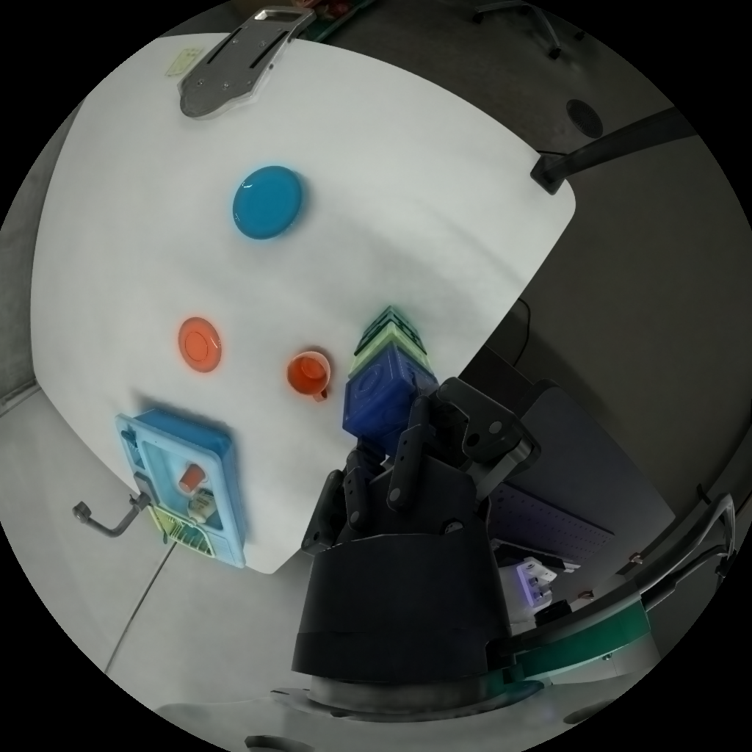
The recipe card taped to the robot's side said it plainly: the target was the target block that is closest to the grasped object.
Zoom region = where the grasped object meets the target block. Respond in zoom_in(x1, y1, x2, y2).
zoom_in(320, 270, 480, 430)
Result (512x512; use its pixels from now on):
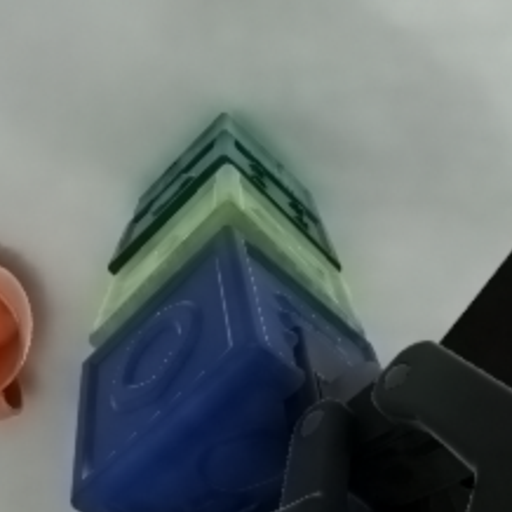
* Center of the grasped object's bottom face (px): x=228, y=353
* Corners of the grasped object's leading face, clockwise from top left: x=79, y=362, x=227, y=217, x=373, y=344, x=228, y=467
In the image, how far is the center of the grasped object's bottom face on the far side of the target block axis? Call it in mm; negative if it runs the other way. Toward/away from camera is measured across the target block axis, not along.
-0.3
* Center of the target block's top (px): x=227, y=341
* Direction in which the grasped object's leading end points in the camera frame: [-0.04, -0.53, 0.84]
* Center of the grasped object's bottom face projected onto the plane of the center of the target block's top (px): x=228, y=340
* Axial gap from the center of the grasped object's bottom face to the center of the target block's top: 9.0 mm
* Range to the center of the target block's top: 23.5 cm
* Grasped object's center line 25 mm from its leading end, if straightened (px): x=228, y=396
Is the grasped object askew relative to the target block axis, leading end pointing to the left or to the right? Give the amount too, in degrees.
Left, 5.3°
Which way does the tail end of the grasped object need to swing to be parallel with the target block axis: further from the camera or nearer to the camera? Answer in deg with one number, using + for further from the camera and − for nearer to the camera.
-10.2
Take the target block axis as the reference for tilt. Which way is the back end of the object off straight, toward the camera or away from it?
Away from the camera, by 10.2°.
